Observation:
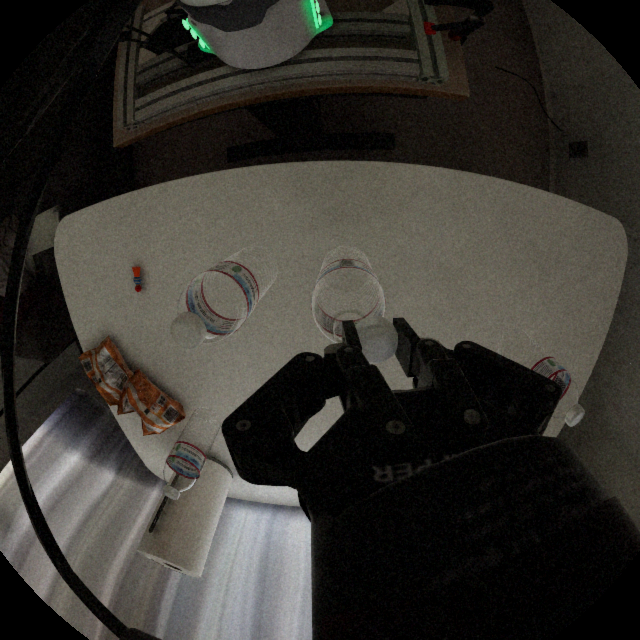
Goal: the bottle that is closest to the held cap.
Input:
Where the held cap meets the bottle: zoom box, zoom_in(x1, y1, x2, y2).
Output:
zoom_in(300, 270, 430, 400)
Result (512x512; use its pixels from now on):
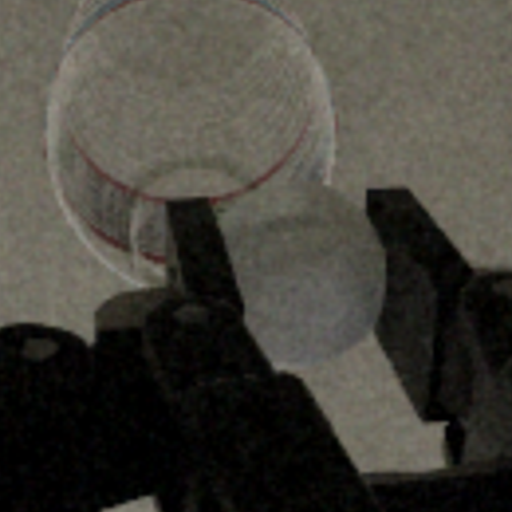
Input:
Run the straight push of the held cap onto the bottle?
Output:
No. Swing the held cap's back end 5 degrees left, pivoting on its leading end. Move the held cap 15 mm left and 2 mm away from the camera. Then push it straight on.
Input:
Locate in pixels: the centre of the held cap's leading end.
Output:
(289, 260)
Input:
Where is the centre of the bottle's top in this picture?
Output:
(198, 256)
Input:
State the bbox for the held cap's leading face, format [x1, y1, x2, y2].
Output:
[202, 178, 375, 336]
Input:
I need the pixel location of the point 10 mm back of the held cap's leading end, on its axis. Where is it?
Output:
(302, 291)
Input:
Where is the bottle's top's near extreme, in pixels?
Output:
(188, 196)
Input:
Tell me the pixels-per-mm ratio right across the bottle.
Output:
5.9
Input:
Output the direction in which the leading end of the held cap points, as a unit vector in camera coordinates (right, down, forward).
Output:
[-0.02, -0.41, 0.91]
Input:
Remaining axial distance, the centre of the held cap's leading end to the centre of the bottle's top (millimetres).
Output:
9 mm
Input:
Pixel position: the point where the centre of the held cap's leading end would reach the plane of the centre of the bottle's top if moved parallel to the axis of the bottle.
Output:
(283, 234)
